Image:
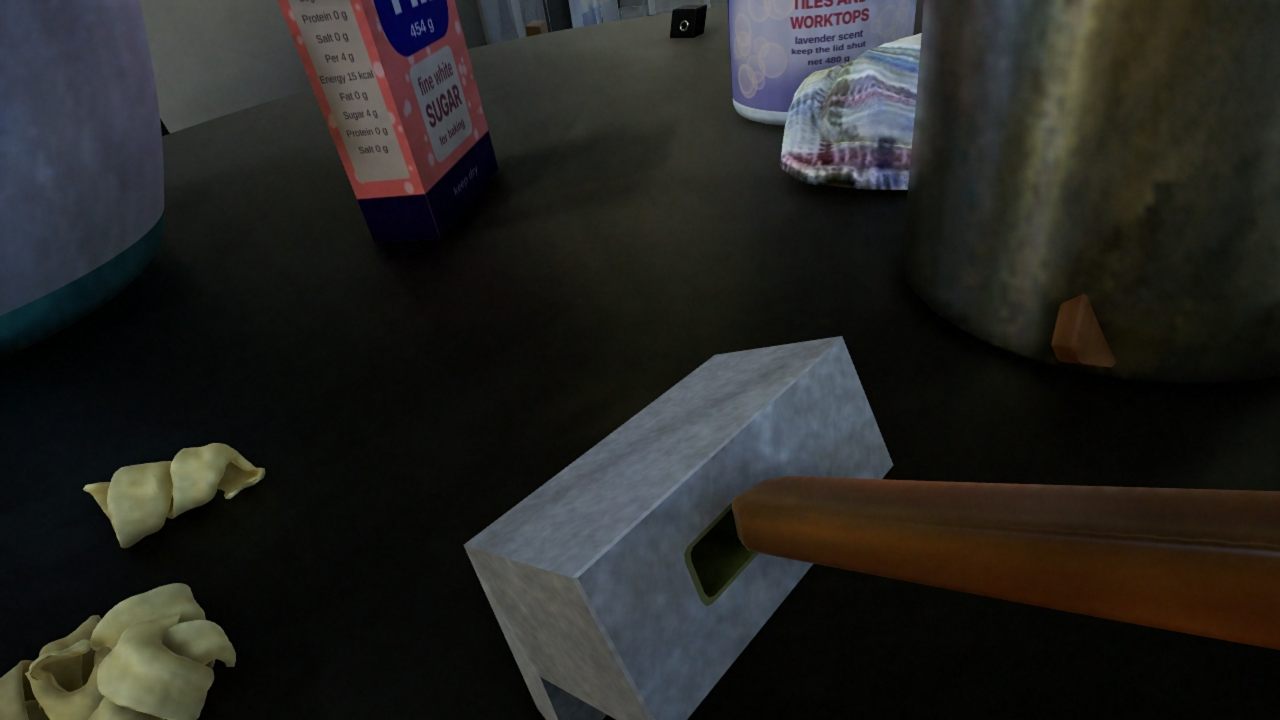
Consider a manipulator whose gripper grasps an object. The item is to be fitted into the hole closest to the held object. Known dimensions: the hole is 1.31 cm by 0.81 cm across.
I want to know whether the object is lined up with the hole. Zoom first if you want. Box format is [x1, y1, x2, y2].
[540, 180, 1080, 720]
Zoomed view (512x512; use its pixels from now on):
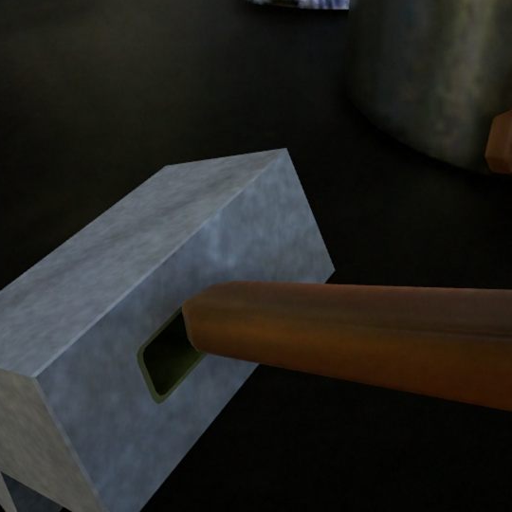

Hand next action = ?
Roll the object 12 degrees counterclockwise, as seen from its back end. Shift the object 0.56 cm down in the image and 0.25 cm away from the camera. Then push it straight in.

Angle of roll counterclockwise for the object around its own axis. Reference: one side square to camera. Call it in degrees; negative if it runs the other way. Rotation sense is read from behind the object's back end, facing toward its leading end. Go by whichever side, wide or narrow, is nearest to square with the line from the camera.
29
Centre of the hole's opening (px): (176,349)
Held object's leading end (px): (198,312)
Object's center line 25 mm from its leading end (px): (368,334)
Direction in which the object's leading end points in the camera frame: [-0.62, 0.08, 0.78]

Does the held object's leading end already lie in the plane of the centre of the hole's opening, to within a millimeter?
No
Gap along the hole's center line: 0.61 cm
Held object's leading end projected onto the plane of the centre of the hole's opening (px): (168,309)
